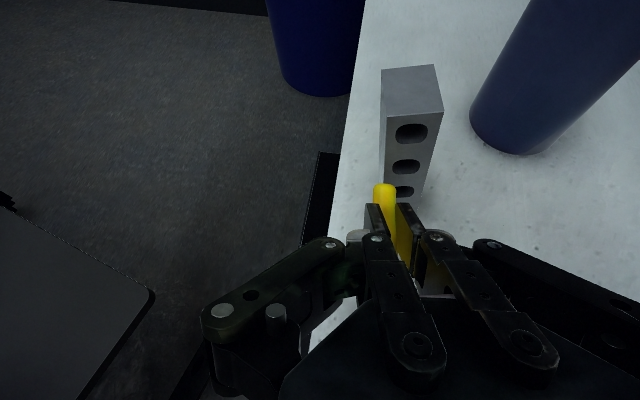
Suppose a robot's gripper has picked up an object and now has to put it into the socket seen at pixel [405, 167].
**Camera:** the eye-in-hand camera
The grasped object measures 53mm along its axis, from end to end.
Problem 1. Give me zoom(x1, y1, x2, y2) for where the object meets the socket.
zoom(320, 120, 440, 240)
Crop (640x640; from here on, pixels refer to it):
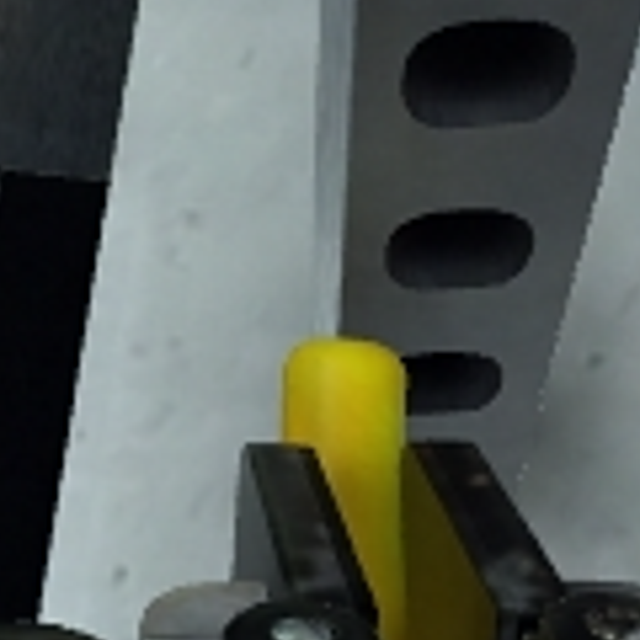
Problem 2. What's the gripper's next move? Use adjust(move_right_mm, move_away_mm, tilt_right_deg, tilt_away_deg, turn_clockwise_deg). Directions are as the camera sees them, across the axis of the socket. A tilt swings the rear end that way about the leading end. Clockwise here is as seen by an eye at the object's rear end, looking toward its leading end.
adjust(12.3, -5.9, 6, -12, 0)
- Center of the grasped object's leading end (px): [344, 348]
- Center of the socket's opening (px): [457, 252]
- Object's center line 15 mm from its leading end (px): [343, 488]
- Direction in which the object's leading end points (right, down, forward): [0.06, -0.96, 0.27]
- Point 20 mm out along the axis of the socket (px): [481, 426]
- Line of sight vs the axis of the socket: 56.7 degrees
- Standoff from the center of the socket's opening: 6.0 mm
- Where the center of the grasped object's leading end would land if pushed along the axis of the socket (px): [339, 299]
